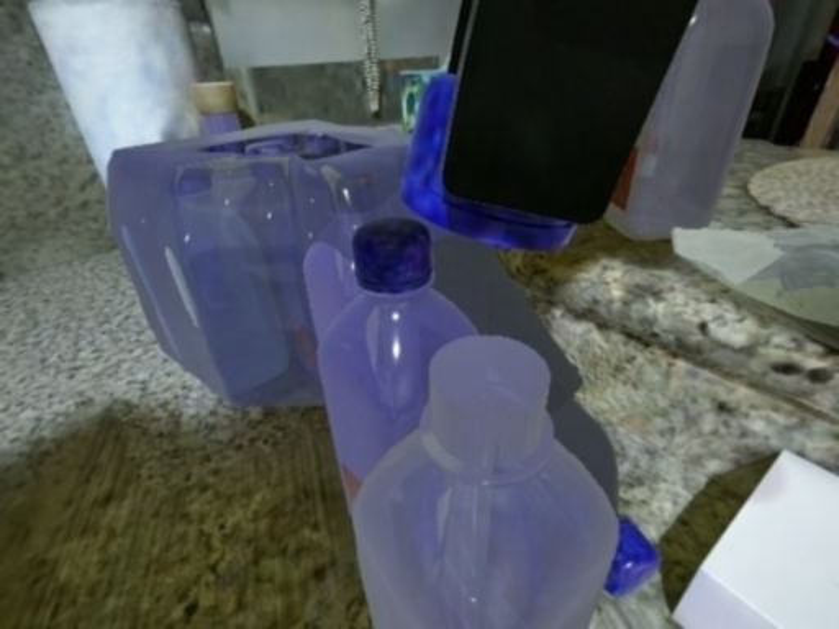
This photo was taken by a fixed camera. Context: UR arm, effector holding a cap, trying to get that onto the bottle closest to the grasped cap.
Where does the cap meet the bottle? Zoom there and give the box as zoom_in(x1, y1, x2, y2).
zoom_in(260, 90, 690, 520)
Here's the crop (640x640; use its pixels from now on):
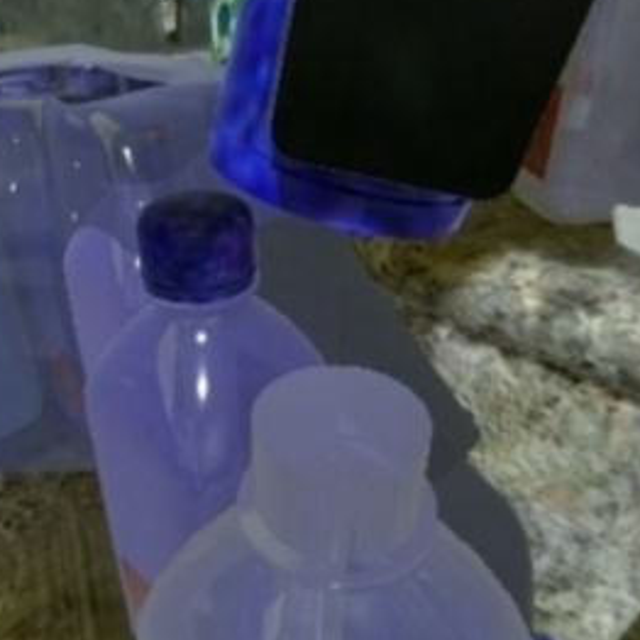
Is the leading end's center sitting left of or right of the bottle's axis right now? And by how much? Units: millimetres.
Left, 2 mm
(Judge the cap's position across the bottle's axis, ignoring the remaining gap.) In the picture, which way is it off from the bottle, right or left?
left
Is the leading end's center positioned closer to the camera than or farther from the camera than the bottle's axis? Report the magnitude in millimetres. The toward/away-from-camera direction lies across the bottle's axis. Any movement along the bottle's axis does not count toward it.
Farther, 1 mm
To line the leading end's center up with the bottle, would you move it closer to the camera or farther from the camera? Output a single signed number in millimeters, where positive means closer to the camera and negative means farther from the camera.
1
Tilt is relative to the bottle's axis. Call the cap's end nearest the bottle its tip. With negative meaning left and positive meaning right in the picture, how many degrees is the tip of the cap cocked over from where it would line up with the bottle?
-15°
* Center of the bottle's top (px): (339, 415)
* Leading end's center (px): (334, 181)
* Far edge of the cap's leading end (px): (336, 149)
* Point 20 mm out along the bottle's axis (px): (346, 294)
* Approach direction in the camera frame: [0.04, 0.85, 0.53]
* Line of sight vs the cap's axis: 74 deg
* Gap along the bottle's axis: 35 mm
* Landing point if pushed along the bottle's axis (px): (325, 409)
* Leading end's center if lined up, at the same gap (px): (352, 185)
